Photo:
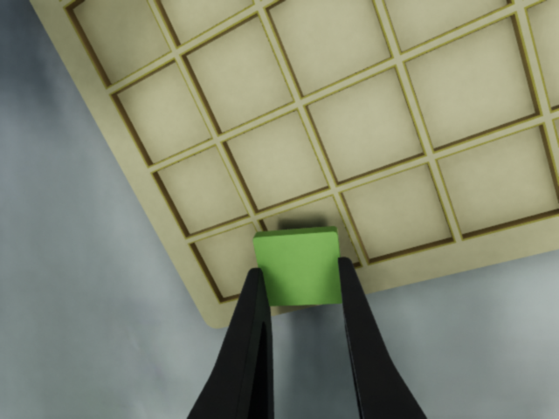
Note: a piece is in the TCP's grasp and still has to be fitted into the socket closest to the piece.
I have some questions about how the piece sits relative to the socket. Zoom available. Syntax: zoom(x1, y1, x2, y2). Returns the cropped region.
zoom(230, 160, 420, 350)
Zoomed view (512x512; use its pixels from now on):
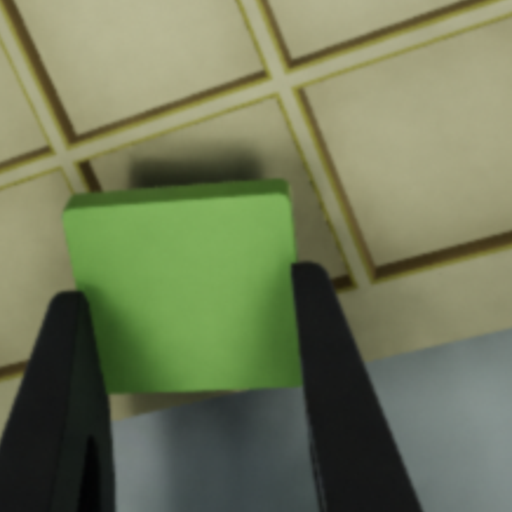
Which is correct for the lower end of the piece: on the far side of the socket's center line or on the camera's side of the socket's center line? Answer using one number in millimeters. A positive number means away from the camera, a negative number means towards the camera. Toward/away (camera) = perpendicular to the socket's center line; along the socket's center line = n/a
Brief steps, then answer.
Leading end at [190, 281], socket at [213, 224]
Gap along the axis ≈ 11.8 mm
Pushed straight in, it lands at [209, 236]
Its miss has a component of 12.7 px away from the camera
Scale that way ≈ 7.1 px/mm
Offset = 12.7 / 7.1 = 1.8 mm
So: 1.8
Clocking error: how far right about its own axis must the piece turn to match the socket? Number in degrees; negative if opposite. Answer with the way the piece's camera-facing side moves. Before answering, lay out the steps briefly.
Across its leading end, its midline runs from [85, 288] to [300, 275]
Matched to the socket, that would run from [94, 312] to [293, 249]
So it's rolled about 16° right
So: -16
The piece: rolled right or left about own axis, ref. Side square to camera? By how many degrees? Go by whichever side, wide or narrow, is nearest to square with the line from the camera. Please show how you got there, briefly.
Across its leading end, its midline runs from [85, 288] to [300, 275]
Square to the camera, that would run from [84, 262] to [299, 301]
So it's rolled about 16° left
So: 16° left
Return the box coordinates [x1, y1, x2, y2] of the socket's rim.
[77, 97, 353, 336]
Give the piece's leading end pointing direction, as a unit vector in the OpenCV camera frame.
[0.14, -0.40, 0.90]
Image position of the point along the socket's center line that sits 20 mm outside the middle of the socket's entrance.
[180, 305]
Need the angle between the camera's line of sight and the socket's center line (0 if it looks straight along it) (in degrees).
28
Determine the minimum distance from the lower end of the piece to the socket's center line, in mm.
1.8
